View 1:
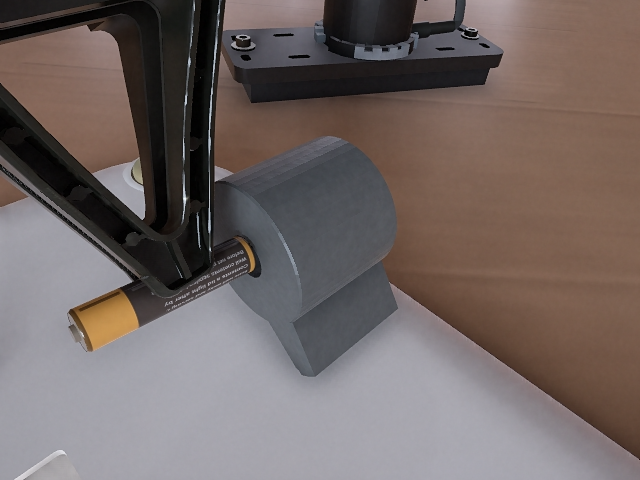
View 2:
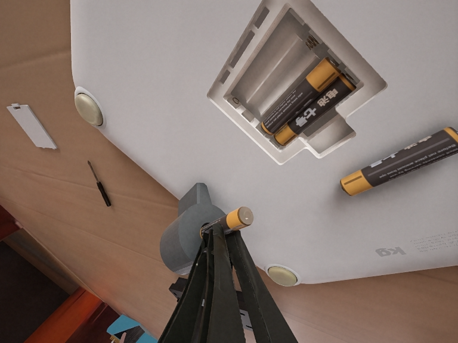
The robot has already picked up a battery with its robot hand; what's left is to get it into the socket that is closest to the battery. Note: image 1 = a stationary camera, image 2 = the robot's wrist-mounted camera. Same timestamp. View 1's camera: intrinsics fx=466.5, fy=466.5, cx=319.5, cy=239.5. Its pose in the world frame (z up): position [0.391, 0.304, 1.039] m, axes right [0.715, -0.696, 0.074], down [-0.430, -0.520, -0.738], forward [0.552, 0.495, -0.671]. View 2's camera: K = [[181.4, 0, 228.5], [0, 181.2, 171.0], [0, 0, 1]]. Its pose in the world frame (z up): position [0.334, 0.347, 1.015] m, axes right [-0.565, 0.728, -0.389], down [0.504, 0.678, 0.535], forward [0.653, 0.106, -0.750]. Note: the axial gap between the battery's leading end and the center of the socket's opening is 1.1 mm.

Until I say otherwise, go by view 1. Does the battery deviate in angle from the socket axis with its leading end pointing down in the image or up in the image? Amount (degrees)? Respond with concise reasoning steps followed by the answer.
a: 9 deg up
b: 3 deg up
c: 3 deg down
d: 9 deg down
Leading end at (245, 252)
30 mm back along its center line: (138, 303)
If it were straight, that would be at (141, 310)
The difference has a component of 7.8 px up in the image
At about 4.36 px/mm, that's 7.8 / 4.36 = 1.8 mm
Its tail end leans asin(1.8 / 30) = 3° that way, so its leading end points down in the image
So: c
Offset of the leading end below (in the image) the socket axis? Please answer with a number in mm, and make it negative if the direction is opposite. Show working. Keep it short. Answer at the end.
Leading end at (245, 252), socket at (246, 256)
Gap along the axis ≈ 1.1 mm
Pushed straight in, it lands at (249, 251)
Its miss has a component of 3.7 px up in the image
Scale that way ≈ 3.7 px/mm
Offset = 3.7 / 3.7 = 1.0 mm
So: -1.0
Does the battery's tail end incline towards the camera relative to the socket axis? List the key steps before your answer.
If it were straight, the battery would be seen about 65° from end-on
It's seen about 63° from end-on
Its tail end leans 65 - 63 = 2° towards the camera, so its leading end points away from the camera
So: Yes
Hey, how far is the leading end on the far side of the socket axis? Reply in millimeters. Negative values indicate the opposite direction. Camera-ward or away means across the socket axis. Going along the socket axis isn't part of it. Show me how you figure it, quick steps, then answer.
View 1: leading end at (245, 252), socket at (246, 256)
View 2: leading end at (206, 233), socket at (209, 231)
Let g be the gap along the axis, d the offset away from view 1's camera, and s the offset downward in view 1
s ≈ -1.0 mm
In view 1 it looks -0.4 mm out along the axis: 0.91 g + 0.42 d = -0.4
In view 2 it looks -2.3 mm out along the axis: 0.55 g + 0.81 d + 0.21 s = -2.3
Solving: g = 1.1 mm, d = -3.3 mm
So: -3.3
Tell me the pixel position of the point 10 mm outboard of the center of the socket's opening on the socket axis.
(215, 274)
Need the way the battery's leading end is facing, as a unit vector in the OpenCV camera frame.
[0.72, -0.37, 0.58]
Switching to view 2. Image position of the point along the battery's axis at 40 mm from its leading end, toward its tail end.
(242, 217)
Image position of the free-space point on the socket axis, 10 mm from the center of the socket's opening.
(216, 227)
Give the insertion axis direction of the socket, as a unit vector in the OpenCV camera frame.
[-0.56, 0.50, 0.65]
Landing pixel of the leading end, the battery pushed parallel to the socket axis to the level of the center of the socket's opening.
(205, 234)
